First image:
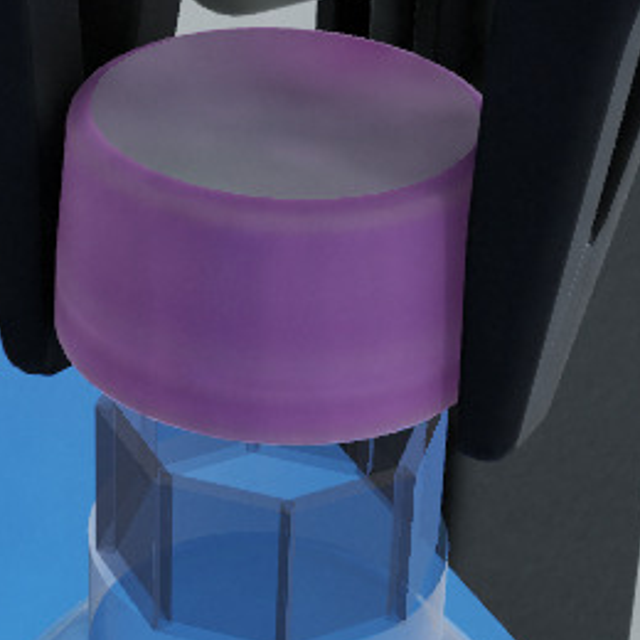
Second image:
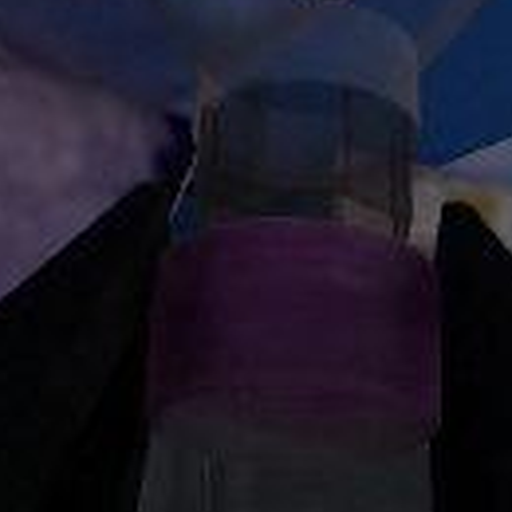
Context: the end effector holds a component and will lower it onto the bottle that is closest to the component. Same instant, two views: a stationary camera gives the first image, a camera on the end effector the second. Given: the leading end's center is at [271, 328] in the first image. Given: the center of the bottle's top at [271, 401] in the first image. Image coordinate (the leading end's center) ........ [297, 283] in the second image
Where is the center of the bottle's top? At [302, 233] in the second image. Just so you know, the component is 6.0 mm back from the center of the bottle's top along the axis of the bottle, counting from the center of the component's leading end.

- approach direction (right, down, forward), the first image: [0.03, 0.87, 0.50]

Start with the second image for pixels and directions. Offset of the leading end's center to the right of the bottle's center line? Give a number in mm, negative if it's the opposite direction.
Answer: -0.3
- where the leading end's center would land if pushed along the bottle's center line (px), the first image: [269, 397]

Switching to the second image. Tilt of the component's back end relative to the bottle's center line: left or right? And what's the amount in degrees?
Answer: 0 degrees
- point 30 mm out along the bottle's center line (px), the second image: [293, 506]
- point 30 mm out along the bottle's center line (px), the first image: [285, 28]
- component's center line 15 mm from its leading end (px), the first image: [282, 135]

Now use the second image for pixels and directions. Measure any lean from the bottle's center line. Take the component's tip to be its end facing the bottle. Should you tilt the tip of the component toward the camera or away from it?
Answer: toward

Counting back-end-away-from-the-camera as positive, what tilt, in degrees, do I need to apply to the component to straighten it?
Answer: 5 degrees

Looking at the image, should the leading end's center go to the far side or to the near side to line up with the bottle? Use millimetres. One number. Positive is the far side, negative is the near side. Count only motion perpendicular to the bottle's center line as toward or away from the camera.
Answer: +0.3
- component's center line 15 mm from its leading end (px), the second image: [292, 416]
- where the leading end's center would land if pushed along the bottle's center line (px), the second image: [299, 232]
